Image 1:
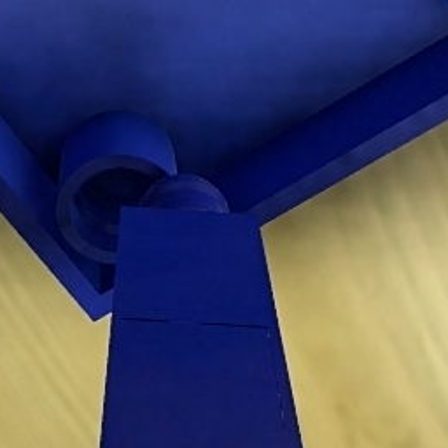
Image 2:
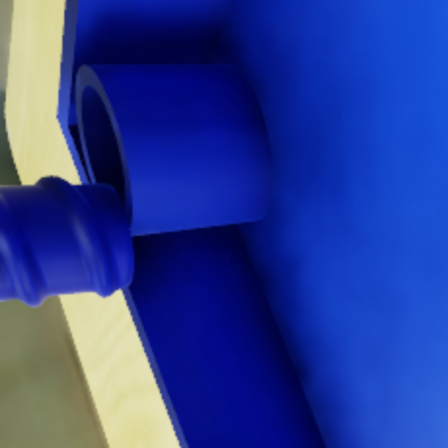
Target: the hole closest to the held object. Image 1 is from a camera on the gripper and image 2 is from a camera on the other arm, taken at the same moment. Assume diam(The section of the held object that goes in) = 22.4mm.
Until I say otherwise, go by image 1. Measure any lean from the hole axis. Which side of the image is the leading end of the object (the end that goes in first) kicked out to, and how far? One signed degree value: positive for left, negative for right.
-4°

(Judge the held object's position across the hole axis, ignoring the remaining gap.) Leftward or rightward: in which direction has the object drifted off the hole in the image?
Rightward

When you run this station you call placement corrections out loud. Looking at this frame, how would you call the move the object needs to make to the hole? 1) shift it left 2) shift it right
1

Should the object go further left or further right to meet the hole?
left
